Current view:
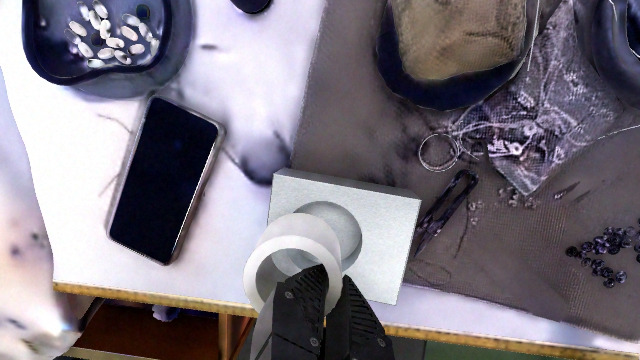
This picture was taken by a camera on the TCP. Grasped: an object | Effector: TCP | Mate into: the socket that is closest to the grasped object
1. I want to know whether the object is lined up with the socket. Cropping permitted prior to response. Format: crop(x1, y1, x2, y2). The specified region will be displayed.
crop(210, 170, 390, 350)
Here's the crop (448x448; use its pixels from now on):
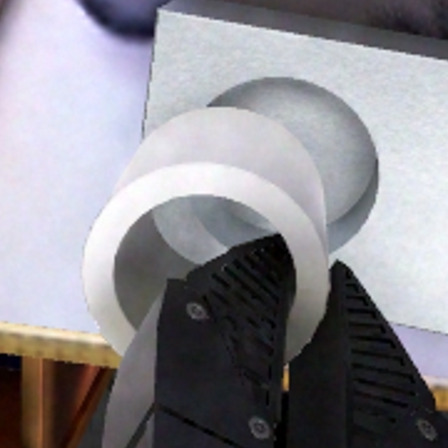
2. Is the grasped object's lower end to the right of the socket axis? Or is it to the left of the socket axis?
left
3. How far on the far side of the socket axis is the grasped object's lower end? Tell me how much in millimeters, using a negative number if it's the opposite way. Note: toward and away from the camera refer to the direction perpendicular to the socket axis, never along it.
7
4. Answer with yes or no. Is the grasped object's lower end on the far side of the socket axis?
yes
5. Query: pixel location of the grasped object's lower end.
(223, 202)
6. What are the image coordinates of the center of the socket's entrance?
(279, 173)
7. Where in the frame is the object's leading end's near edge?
(252, 110)
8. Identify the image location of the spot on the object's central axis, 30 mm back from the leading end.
(211, 249)
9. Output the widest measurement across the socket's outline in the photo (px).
199 px
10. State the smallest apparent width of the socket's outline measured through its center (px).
185 px
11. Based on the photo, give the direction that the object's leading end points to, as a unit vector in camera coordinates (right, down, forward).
[0.04, -0.20, 0.98]
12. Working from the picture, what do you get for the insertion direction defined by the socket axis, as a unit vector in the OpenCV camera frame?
[0.10, -0.18, 0.98]
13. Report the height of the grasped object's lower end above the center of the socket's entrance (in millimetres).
19 mm
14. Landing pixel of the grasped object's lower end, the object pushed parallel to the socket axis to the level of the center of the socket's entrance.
(232, 178)
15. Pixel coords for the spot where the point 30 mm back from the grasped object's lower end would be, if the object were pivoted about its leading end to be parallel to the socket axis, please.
(205, 247)
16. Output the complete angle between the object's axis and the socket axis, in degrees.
3.8°
